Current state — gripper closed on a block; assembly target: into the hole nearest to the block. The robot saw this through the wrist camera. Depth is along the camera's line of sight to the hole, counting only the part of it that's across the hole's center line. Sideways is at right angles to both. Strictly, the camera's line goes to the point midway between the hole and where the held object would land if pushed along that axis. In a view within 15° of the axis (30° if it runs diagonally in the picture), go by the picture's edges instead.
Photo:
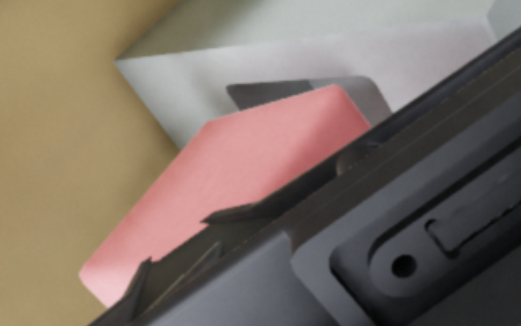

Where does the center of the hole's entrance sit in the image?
(340, 159)
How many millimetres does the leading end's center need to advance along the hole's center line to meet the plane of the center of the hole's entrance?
7.4 mm
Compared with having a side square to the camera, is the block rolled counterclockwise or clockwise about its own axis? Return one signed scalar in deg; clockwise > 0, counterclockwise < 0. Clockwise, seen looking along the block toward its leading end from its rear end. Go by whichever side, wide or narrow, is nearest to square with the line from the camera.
31
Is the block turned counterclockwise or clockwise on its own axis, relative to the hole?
Counterclockwise
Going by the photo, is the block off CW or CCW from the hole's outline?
It's off 8° CCW.
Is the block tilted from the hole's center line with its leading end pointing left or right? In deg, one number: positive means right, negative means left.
-2
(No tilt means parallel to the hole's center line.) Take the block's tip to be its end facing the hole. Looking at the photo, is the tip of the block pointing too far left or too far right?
It's pointing too far left.
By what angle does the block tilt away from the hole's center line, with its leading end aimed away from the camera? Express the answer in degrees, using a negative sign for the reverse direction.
3
